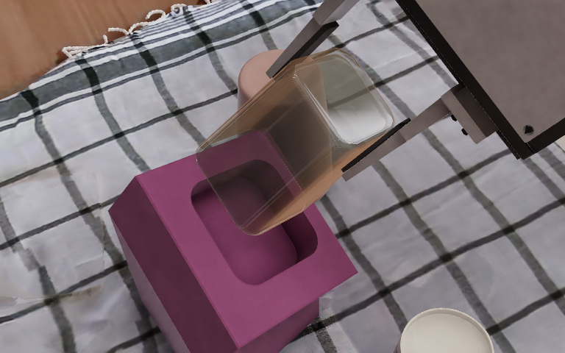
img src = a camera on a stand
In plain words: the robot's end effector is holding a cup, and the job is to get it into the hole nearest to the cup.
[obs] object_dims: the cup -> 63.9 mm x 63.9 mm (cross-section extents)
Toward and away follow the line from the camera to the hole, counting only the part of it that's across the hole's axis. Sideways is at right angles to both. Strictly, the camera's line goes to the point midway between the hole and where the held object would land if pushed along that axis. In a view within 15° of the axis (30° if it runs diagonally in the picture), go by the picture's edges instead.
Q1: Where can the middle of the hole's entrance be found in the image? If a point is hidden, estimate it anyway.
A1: (256, 219)
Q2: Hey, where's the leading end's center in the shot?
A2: (252, 179)
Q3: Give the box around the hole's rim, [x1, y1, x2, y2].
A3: [182, 154, 325, 293]
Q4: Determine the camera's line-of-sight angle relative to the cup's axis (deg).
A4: 45°
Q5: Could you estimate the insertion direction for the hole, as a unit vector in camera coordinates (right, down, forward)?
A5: [-0.51, 0.46, 0.73]
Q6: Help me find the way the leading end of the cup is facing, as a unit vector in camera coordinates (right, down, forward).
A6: [-0.55, 0.48, 0.68]
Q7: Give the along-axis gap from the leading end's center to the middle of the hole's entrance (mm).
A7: 3.8 mm
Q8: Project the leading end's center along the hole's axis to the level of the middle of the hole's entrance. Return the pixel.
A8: (249, 182)
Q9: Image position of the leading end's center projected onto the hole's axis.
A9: (259, 216)
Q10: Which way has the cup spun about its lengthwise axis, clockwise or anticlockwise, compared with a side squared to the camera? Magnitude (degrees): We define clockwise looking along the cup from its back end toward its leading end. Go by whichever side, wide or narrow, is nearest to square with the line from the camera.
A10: Clockwise, 13°
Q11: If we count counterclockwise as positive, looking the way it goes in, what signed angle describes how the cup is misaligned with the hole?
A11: 2°
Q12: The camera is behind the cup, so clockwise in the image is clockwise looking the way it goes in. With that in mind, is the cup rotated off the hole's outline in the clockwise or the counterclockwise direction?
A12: It's rotated off in the counterclockwise direction.
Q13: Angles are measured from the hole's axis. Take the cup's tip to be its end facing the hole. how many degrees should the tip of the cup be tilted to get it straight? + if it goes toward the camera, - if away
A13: -4°
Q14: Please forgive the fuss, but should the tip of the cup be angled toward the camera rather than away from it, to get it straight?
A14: No
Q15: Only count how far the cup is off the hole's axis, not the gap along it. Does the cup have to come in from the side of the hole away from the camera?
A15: Yes
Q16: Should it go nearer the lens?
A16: Yes
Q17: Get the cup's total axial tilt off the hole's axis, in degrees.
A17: 4°
